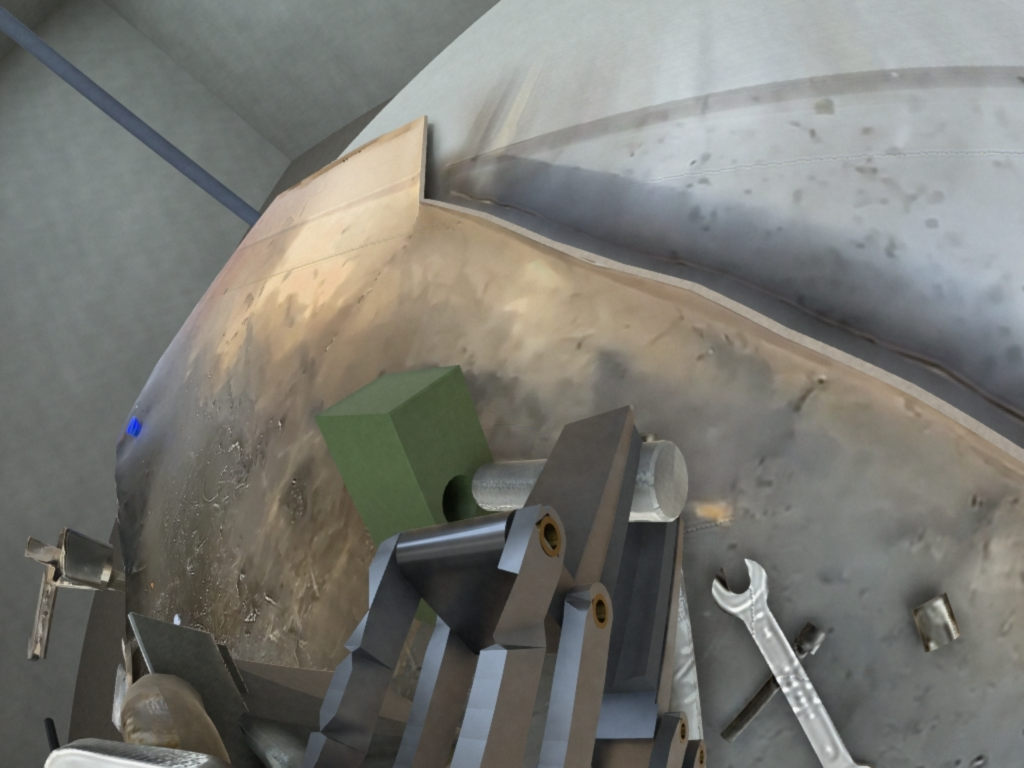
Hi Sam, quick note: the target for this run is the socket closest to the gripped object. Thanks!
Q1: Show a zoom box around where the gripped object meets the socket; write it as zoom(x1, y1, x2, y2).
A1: zoom(420, 390, 590, 560)
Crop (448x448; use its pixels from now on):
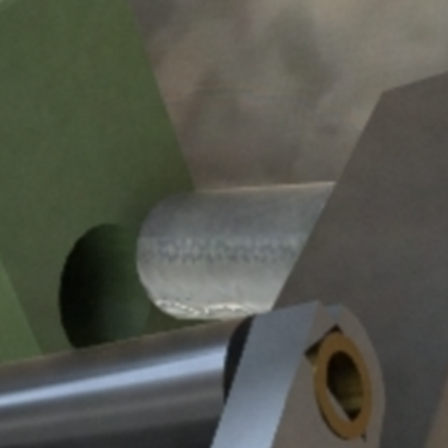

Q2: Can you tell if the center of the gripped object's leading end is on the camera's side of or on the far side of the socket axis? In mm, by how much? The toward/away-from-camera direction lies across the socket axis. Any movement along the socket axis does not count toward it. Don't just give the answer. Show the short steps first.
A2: Leading end at [181, 255], socket at [106, 293]
Gap along the axis ≈ 3.7 mm
Pushed straight in, it lands at [161, 254]
Its miss has a component of 51.0 px away from the camera
Scale that way ≈ 4.62 px/mm
Offset = 51.0 / 4.62 = 11.0 mm
Answer: far side, 11.0 mm

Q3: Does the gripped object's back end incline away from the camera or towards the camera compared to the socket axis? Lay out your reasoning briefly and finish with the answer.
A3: Leading end at [181, 255]
20 mm back along its center line: [285, 253]
If it were straight, that would be at [300, 262]
The difference has a component of 14.1 px towards the camera
At about 4.2 px/mm, that's 14.1 / 4.2 = 3.4 mm
Its back end leans asin(3.4 / 20) = 10° that way, so its leading end points away from the camera
Answer: towards

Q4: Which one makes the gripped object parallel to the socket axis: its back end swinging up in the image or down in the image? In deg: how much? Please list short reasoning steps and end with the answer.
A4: Leading end at [181, 255]
20 mm back along its center line: [285, 253]
If it were straight, that would be at [300, 262]
The difference has a component of 7.9 px up in the image
At about 7.56 px/mm, that's 7.9 / 7.56 = 1.0 mm
Its back end leans asin(1.0 / 20) = 3° that way, so its leading end points down in the image
Answer: down, 3°

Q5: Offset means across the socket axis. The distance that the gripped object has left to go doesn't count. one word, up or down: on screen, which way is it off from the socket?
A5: up

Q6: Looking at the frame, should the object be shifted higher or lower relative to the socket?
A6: Lower

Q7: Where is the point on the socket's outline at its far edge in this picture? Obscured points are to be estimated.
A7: [152, 296]

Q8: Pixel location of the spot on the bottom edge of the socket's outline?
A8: [101, 363]

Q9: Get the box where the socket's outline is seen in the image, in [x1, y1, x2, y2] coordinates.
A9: [58, 223, 151, 363]

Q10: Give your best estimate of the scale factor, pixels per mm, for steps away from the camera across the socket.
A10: 4.8

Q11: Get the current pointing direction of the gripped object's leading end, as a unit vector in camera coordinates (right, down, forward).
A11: [-0.71, 0.15, 0.69]

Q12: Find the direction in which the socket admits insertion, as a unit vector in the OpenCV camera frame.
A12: [-0.81, 0.07, 0.58]
